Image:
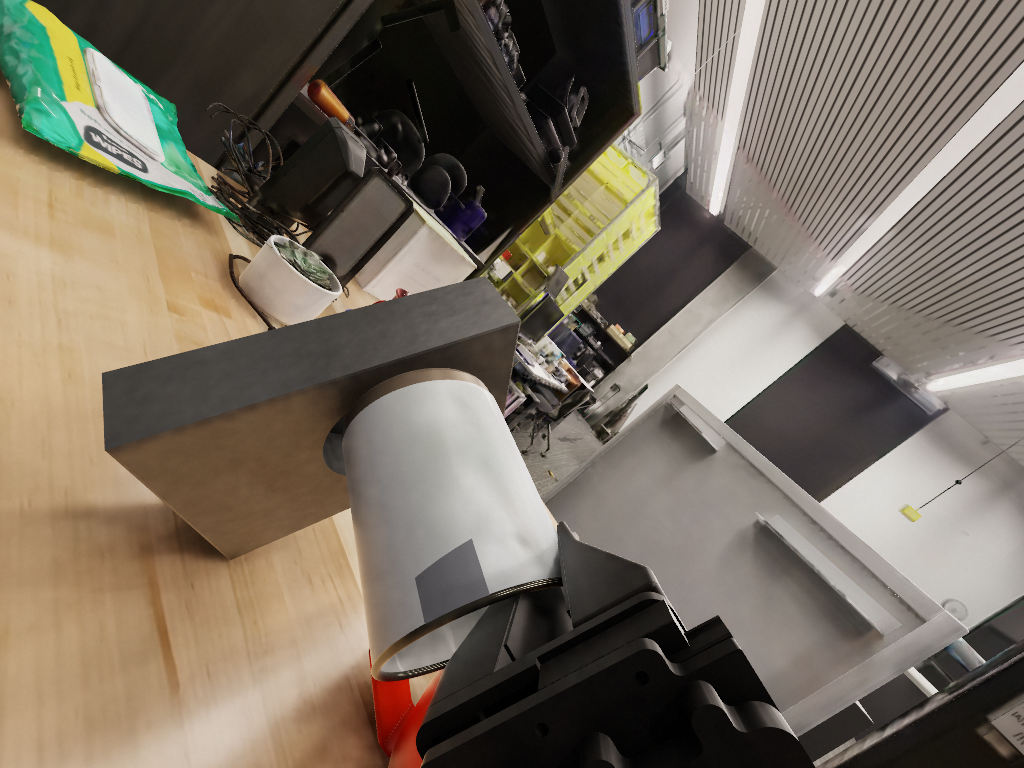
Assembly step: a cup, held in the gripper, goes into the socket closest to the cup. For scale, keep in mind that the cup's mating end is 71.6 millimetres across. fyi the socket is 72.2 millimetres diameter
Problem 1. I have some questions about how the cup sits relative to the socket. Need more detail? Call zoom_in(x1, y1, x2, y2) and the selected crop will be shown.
zoom_in(170, 230, 700, 760)
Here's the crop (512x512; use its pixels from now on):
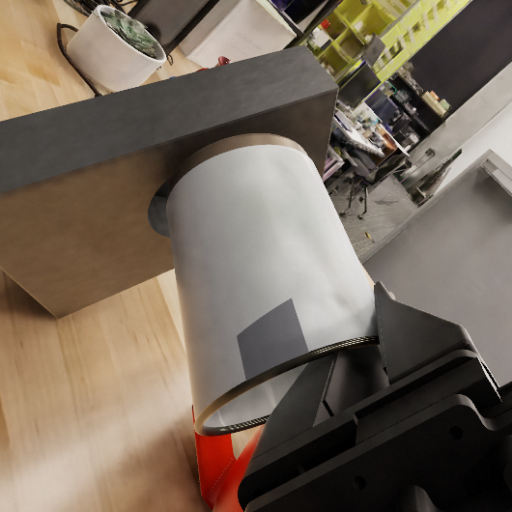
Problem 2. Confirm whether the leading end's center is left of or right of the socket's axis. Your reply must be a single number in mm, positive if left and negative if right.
-12.8
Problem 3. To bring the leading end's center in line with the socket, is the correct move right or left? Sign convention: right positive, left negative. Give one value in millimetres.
-12.8
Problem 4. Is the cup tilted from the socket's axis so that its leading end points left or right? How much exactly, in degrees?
9.1 degrees right
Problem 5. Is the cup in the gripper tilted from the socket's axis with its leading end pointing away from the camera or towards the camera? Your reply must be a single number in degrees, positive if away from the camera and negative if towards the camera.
4.0
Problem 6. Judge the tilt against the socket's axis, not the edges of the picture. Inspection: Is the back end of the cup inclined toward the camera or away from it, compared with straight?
The back end is inclined 4.0° toward the camera.
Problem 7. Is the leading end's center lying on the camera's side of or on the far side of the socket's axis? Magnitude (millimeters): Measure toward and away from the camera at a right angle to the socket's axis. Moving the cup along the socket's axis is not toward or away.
17.2 mm to the camera's side
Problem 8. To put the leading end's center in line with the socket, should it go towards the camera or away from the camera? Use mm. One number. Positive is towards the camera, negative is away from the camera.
-17.2
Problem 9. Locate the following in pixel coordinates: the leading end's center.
(241, 180)
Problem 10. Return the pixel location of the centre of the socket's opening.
(219, 195)
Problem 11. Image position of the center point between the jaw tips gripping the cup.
(372, 302)
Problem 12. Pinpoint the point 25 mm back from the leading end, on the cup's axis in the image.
(254, 222)
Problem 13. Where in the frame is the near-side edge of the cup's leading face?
(221, 136)
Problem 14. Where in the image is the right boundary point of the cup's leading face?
(306, 157)
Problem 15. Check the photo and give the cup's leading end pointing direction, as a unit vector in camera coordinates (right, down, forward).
[-0.36, -0.72, 0.60]
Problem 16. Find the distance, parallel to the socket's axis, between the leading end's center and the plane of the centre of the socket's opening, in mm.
9.0 mm
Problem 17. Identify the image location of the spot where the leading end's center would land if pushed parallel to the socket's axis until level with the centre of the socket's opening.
(234, 167)
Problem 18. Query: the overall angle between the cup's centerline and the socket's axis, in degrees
10.0
